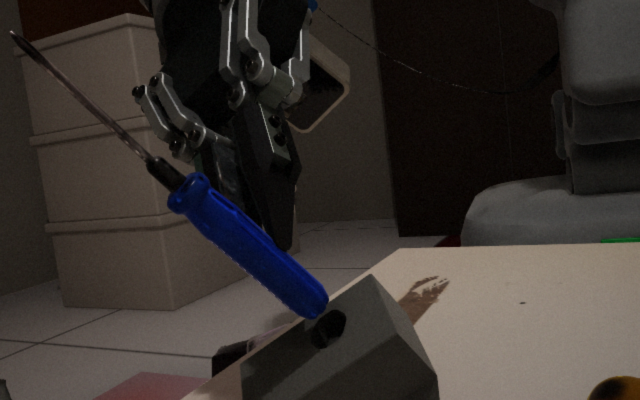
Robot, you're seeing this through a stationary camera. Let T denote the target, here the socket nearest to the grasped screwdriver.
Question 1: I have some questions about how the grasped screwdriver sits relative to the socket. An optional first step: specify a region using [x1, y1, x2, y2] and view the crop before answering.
[200, 220, 360, 380]
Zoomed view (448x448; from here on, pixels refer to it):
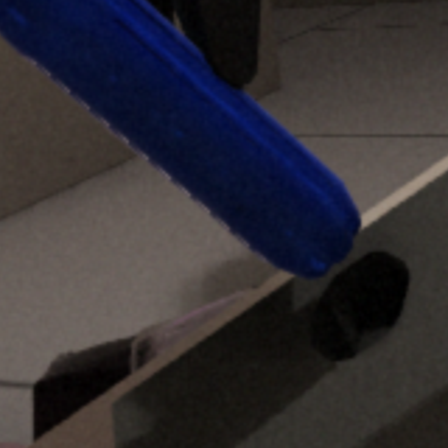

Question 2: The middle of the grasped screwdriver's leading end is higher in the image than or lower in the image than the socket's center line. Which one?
Higher

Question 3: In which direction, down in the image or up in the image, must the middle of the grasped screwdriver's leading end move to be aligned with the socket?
Down

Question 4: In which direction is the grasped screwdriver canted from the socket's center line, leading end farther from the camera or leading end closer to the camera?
Closer

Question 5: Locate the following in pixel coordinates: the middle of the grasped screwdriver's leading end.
(334, 248)

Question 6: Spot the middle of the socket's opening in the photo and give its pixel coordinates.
(359, 304)

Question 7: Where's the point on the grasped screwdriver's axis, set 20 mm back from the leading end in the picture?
(228, 153)

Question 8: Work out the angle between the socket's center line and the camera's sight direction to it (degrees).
51

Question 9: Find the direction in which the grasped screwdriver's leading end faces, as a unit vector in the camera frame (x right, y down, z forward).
[0.66, 0.66, 0.35]

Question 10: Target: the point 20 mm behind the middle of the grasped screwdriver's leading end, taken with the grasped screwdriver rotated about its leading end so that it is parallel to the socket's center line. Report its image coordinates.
(241, 156)

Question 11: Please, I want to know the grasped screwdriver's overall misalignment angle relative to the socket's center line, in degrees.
9
